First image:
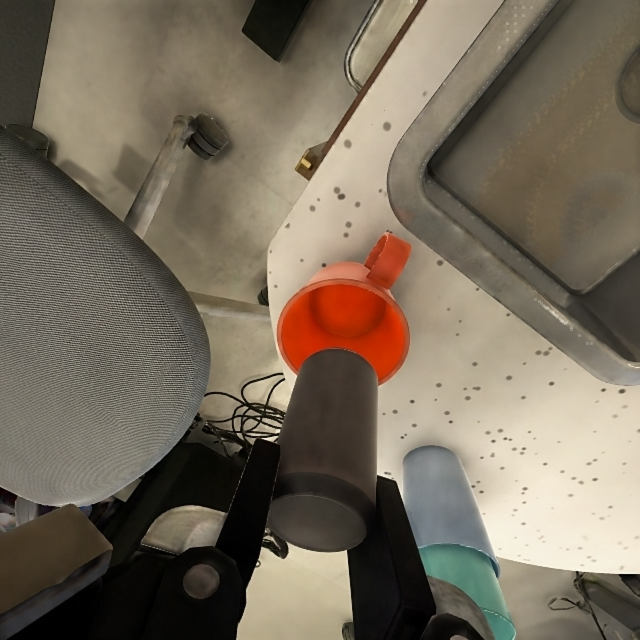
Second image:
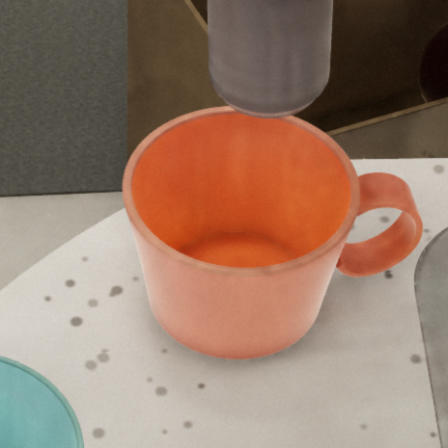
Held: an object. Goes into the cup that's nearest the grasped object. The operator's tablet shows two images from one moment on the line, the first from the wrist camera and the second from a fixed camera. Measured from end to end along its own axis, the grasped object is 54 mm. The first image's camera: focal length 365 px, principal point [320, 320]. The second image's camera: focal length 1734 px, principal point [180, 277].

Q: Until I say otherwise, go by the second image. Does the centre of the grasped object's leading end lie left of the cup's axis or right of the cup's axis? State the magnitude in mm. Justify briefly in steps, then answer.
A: Leading end at [268, 83], cup at [241, 185]
Gap along the axis ≈ 31.0 mm
Pushed straight in, it lands at [261, 178]
Its miss has a component of 19.9 px right
Scale that way ≈ 4.09 px/mm
Offset = 19.9 / 4.09 = 4.9 mm
So: right, 4.9 mm

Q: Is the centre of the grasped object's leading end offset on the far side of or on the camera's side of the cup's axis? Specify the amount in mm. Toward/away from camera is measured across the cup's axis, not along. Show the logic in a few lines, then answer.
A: The second image: leading end at [268, 83], cup at [241, 185]
The first image: leading end at [338, 374], cup at [341, 341]
Let g be the gap along the axis, d the offset away from the second image's camera, and s the offset to the right in the second image
s ≈ 4.9 mm
In the second image it looks 23.9 mm out along the axis: 0.71 g + 0.71 d - 0.01 s = 23.9
In the first image it looks 11.7 mm out along the axis: 0.53 g - 0.51 d - 0.68 s = 11.7
Solving: g = 31.0 mm, d = 2.7 mm
So: far side, 2.7 mm

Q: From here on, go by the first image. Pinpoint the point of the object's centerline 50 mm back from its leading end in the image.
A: [317, 508]

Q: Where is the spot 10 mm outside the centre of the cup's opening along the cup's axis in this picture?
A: [339, 354]

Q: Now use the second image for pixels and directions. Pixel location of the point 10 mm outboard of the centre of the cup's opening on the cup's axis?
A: [243, 155]

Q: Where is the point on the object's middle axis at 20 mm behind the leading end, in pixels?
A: [269, 17]

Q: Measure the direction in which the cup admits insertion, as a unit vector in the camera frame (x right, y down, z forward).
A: [-0.02, 0.67, 0.75]

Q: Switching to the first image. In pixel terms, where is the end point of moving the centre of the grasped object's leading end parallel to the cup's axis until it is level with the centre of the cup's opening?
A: [344, 330]

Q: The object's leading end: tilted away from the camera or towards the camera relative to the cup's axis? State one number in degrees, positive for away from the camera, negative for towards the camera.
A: -3

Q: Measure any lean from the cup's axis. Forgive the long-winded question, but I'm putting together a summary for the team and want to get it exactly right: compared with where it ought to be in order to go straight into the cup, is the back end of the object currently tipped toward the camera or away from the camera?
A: Away
